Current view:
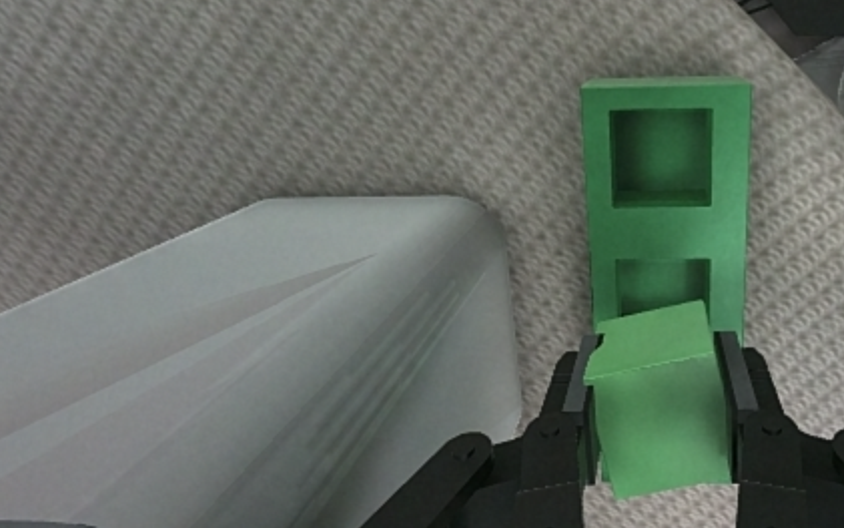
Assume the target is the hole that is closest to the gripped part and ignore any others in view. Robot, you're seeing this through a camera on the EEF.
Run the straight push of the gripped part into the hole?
No. Tilt the gripped part's rear end 8° away from the camera, pivoting on its leading end. Turn it 13° clockwise, as seen from its rear end. Move the gripped part 1 mm right and 2 mm toward the camera. Then slide it straight in.
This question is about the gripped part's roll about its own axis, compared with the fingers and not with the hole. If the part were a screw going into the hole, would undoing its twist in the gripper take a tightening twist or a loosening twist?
It would take a tightening twist of 11 degrees.
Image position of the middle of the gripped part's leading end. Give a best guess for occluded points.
(662, 359)
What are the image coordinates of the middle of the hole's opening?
(663, 301)
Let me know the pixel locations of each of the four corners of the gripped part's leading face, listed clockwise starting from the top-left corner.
(597, 321), (702, 298), (726, 397), (623, 419)
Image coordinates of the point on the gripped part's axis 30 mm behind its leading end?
(663, 414)
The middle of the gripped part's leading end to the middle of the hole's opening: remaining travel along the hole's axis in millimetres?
34 mm
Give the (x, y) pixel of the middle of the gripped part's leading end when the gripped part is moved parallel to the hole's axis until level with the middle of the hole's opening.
(661, 306)
